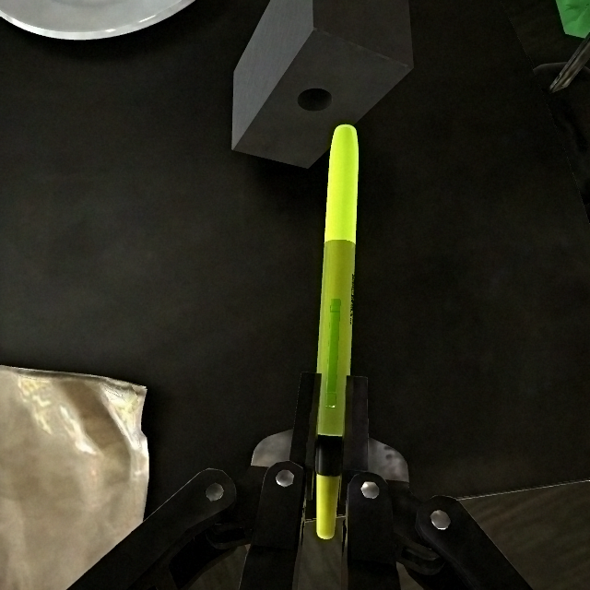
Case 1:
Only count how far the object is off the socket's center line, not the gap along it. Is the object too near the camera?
No
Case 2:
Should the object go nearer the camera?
Yes
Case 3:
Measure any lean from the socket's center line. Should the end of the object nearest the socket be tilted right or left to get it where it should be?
left
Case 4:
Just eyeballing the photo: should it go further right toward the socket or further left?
It should go further left.
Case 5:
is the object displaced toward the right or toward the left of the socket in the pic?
toward the right
